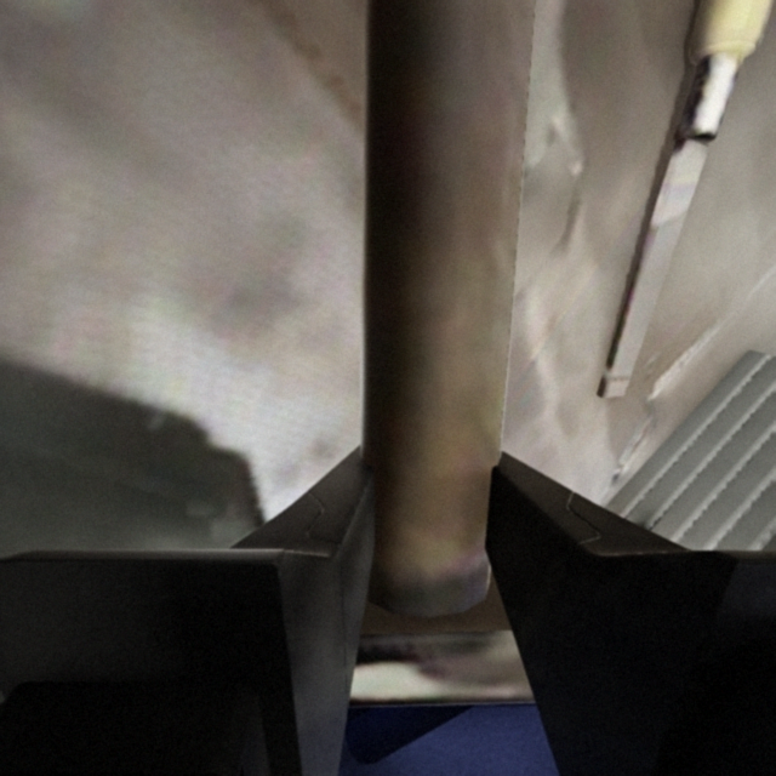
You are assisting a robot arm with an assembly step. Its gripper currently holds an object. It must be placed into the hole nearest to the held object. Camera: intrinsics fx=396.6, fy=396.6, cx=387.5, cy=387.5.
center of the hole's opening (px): x=445, y=653
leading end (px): x=443, y=660
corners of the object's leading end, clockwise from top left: x=341, y=624, x=532, y=619, x=568, y=705, x=332, y=711
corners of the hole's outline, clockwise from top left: x=320, y=656, x=502, y=577, x=571, y=650, x=356, y=773
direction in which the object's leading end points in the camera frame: [0.01, 0.95, 0.32]
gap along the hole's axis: 2.8 mm
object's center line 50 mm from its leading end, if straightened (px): x=445, y=512
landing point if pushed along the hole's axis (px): x=443, y=667
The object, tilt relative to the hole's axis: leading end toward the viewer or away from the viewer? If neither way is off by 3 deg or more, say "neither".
neither
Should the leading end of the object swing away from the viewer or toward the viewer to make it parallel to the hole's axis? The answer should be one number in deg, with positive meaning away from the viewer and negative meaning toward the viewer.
1
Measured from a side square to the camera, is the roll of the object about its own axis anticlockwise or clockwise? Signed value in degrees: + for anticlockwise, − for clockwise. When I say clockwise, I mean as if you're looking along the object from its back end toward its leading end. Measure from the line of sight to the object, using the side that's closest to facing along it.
11
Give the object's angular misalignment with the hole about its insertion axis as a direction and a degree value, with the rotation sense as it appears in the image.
clockwise 23 deg
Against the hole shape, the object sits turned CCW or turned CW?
CW
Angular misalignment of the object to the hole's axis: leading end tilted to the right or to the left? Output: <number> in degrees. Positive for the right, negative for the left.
-1
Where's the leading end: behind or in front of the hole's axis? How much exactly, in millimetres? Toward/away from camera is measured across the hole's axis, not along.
in front, 4.2 mm
